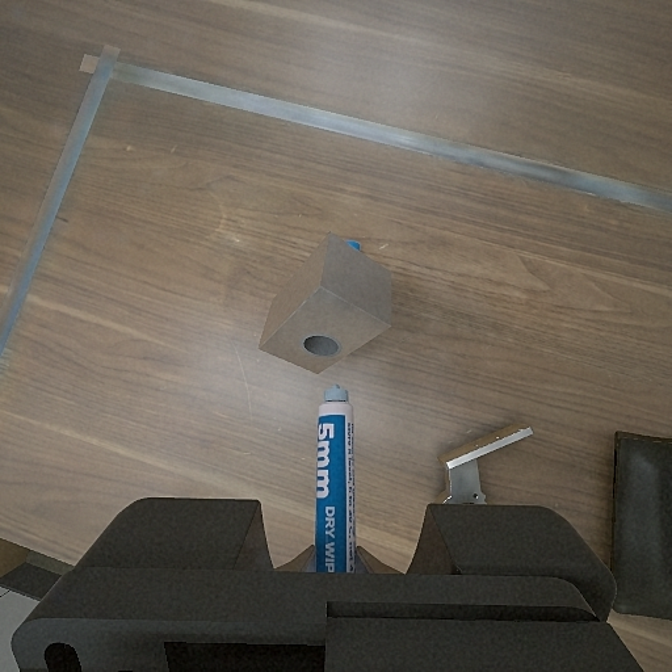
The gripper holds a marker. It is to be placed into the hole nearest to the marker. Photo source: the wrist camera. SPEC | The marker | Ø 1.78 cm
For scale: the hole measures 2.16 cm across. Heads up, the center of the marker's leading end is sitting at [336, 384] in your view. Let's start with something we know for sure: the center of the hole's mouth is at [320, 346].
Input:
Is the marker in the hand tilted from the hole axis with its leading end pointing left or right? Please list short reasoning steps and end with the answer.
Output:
Leading end at [336, 384]
50 mm back along its center line: [335, 489]
If it were straight, that would be at [324, 487]
The difference has a component of 12.9 px right
At about 2.24 px/mm, that's 12.9 / 2.24 = 5.8 mm
Its back end leans asin(5.8 / 50) = 7° that way, so its leading end points left
=> left
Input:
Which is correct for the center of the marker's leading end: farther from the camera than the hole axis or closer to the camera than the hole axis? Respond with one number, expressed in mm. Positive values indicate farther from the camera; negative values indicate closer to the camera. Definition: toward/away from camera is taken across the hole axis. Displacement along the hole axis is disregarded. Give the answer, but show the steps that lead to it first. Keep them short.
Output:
Leading end at [336, 384], hole at [320, 346]
Gap along the axis ≈ 31.1 mm
Pushed straight in, it lands at [341, 336]
Its miss has a component of 12.4 px closer to the camera
Scale that way ≈ 0.94 px/mm
Offset = 12.4 / 0.94 = 13.2 mm
=> -13.2
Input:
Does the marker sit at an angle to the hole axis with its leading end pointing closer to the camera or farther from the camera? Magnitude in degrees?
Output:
closer, 10°
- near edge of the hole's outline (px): [321, 336]
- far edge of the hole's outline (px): [320, 355]
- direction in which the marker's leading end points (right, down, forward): [0.00, -0.90, 0.43]
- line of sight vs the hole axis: 56°
